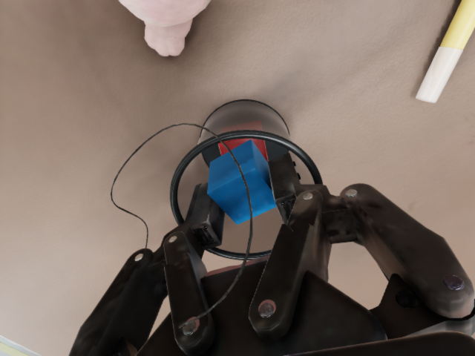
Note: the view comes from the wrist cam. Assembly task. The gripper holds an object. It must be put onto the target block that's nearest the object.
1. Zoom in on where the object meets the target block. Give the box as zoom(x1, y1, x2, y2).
zoom(170, 110, 290, 230)
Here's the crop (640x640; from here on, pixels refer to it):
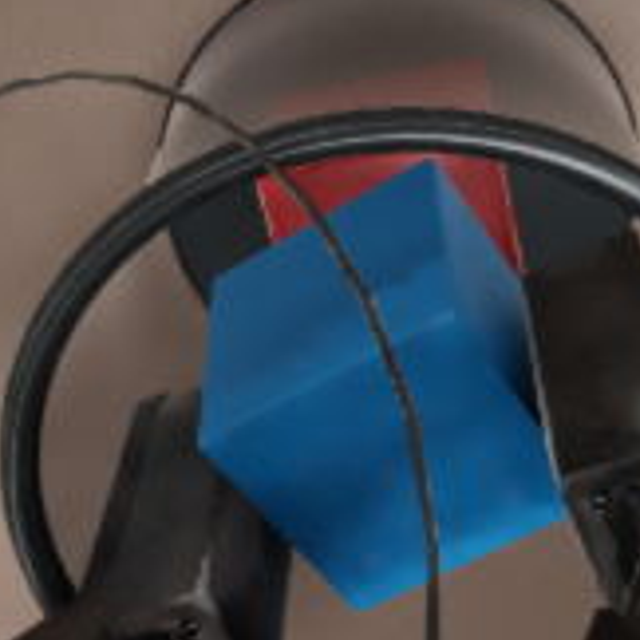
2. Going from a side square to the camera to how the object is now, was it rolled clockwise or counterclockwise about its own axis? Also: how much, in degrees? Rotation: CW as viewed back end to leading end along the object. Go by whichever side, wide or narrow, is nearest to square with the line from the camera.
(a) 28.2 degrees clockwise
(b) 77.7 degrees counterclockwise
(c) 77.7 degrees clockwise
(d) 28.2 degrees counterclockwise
d
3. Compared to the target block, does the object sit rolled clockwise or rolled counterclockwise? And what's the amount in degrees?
Counterclockwise, 19.7 degrees
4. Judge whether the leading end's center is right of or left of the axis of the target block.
Left
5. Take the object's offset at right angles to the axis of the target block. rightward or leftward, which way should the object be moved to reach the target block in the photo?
rightward
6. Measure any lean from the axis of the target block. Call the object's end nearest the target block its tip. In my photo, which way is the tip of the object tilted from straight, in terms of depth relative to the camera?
Toward the camera
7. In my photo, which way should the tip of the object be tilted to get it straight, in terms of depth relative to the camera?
Away from the camera
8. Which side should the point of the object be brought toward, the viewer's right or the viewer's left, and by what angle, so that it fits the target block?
The viewer's right, 2.8°
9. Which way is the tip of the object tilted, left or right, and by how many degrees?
Left, 2.8 degrees
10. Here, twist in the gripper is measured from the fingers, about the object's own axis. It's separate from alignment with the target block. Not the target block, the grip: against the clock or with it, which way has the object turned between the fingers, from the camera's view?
against
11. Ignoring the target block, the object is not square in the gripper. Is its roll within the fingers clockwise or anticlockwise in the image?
Anticlockwise
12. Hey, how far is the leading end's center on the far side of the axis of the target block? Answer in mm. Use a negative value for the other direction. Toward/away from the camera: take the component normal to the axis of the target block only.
0
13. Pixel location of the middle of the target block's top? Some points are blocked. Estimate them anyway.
[398, 261]
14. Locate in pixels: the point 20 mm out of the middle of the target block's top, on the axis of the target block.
[399, 325]
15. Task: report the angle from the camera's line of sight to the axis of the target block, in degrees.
25.1 degrees
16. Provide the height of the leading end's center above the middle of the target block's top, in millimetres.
15 mm
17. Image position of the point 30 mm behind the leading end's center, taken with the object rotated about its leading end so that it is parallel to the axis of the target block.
[387, 421]
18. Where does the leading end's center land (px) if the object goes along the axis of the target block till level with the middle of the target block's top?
[388, 259]
